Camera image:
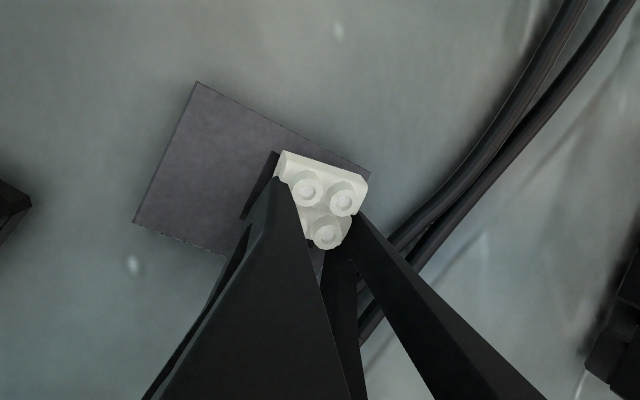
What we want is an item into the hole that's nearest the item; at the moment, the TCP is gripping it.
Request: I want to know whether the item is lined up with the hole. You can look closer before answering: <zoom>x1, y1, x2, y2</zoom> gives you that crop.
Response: <zoom>210, 90, 420, 300</zoom>
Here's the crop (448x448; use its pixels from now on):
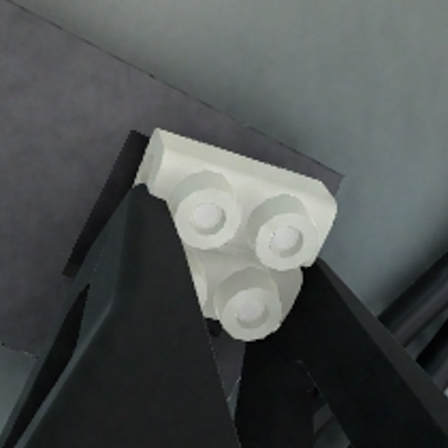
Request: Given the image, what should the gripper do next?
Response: Tilt the item's tail end 3° right and 13° toward the top of the picture, pivoting on its leading end. Twist it 8° clockwise, as seen from its tail end. Move the item 4.2 mm left and 3.5 mm toward the bottom of the picture. Then slide it straight in.
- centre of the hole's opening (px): [176, 238]
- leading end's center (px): [211, 217]
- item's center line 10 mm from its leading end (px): [224, 251]
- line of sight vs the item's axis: 27°
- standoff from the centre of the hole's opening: 3.4 mm
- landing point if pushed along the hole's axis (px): [205, 212]
